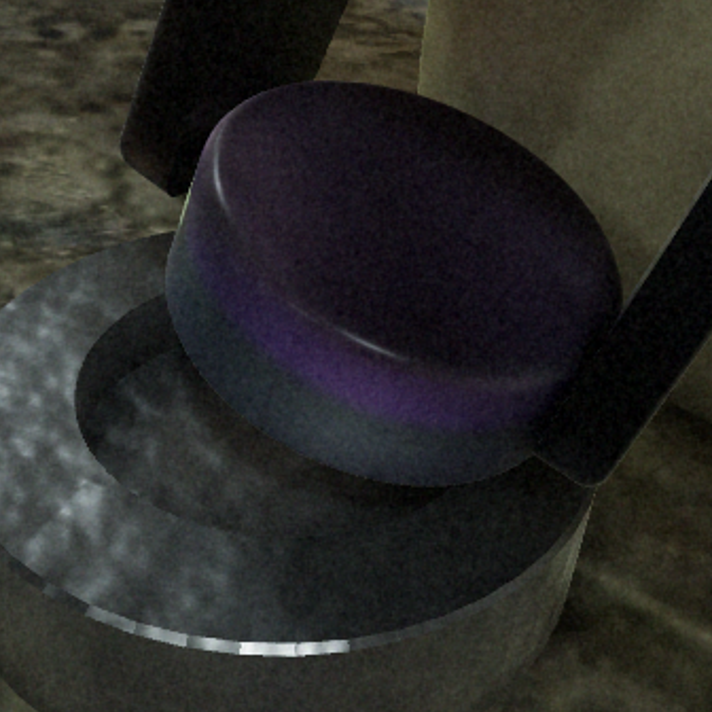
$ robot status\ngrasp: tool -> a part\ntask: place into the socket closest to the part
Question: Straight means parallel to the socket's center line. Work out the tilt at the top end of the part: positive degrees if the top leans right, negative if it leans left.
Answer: +14°

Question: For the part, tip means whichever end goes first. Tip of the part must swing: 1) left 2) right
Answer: 2

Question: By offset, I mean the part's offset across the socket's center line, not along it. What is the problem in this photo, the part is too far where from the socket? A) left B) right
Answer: B

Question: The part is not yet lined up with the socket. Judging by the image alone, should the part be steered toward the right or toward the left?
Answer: Toward the left

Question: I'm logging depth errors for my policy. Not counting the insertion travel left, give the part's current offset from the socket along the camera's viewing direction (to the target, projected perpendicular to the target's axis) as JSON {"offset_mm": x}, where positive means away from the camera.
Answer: {"offset_mm": -3.5}

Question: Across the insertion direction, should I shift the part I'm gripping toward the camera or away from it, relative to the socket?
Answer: I should shift it away from the camera.

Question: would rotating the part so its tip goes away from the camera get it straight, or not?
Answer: no

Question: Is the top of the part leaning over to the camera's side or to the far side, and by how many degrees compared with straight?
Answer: To the camera's side, 7 degrees.
